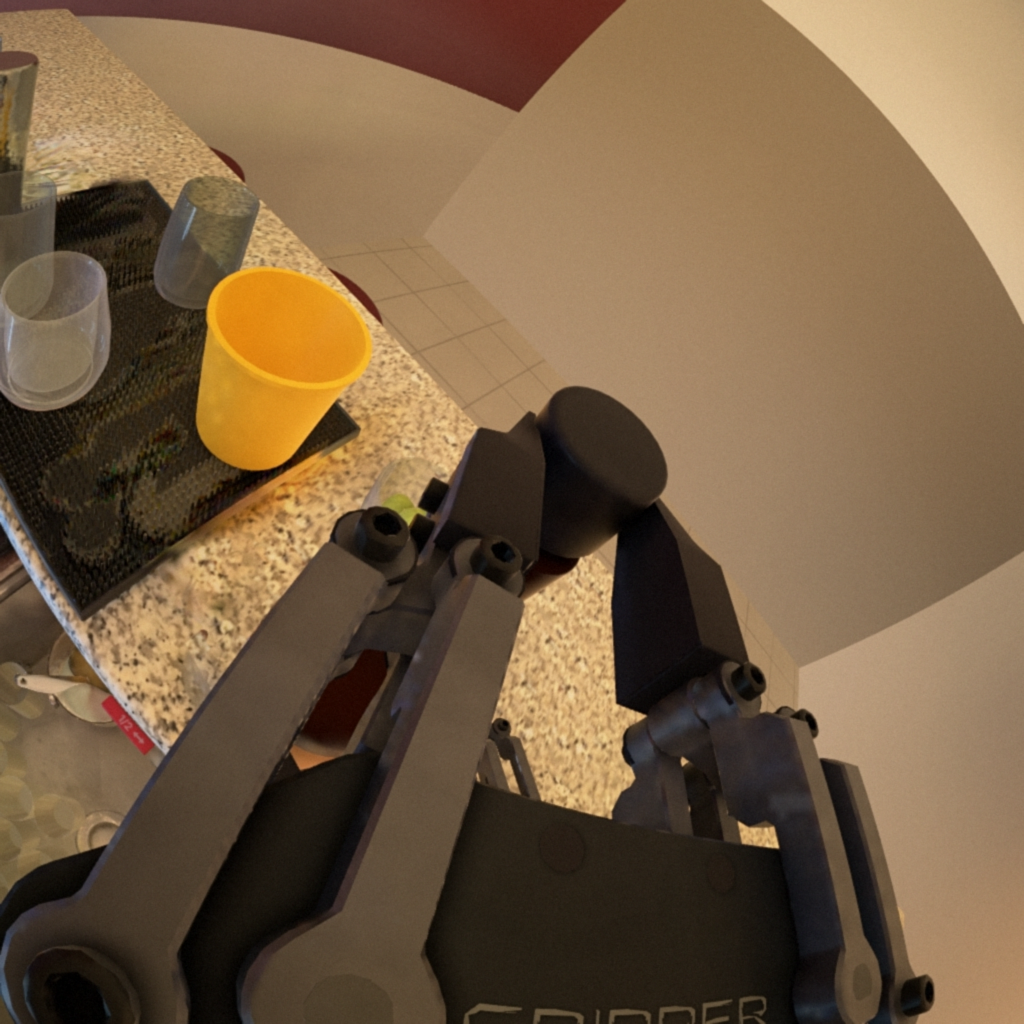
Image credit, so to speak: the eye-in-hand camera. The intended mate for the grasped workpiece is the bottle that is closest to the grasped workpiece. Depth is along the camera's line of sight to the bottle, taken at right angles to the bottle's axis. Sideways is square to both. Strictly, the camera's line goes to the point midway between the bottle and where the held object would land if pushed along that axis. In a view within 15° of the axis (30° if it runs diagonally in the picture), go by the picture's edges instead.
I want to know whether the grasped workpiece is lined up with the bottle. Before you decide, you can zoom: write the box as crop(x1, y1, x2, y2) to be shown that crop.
crop(460, 390, 680, 610)
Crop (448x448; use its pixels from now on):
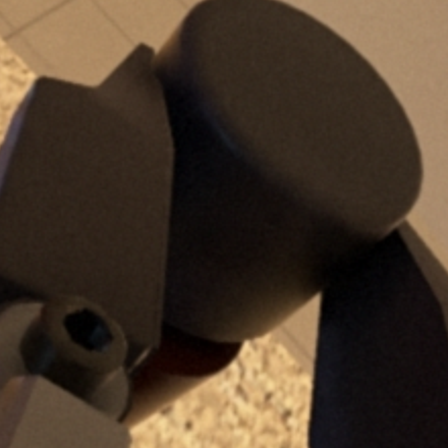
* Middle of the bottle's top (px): (164, 263)
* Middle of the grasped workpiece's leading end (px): (192, 225)
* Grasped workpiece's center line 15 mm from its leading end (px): (265, 148)
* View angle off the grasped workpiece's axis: 50°
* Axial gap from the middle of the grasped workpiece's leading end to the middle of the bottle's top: 3.2 mm
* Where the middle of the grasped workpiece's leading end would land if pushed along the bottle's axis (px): (174, 239)
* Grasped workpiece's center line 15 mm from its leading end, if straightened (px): (282, 157)

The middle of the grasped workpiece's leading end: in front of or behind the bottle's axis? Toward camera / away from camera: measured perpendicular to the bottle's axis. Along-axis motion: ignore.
Behind

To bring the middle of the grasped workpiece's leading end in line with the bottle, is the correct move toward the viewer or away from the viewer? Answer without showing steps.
Toward

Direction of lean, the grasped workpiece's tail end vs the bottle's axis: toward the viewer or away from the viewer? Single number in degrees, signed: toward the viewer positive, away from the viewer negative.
6

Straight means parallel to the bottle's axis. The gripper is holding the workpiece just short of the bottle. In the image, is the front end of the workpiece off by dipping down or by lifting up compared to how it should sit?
down

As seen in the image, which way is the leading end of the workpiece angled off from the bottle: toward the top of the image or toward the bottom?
bottom

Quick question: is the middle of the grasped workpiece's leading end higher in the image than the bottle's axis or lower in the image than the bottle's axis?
Higher

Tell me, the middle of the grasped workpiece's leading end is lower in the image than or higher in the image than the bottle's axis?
Higher
